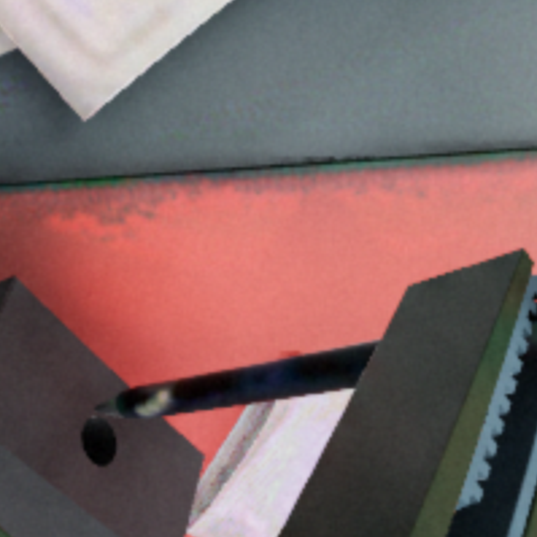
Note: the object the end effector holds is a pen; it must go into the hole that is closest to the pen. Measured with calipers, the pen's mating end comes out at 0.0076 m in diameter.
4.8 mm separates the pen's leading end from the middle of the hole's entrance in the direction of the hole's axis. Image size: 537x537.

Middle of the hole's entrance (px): (99, 441)
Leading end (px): (97, 409)
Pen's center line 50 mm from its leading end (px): (224, 389)
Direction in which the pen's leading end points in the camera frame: [-0.74, 0.26, 0.62]
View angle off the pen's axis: 33°
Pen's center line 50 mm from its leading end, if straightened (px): (260, 369)
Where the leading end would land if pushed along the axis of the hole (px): (83, 412)

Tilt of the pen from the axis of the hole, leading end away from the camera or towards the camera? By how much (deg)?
Away, 15°

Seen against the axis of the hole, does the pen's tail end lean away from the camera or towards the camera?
Towards
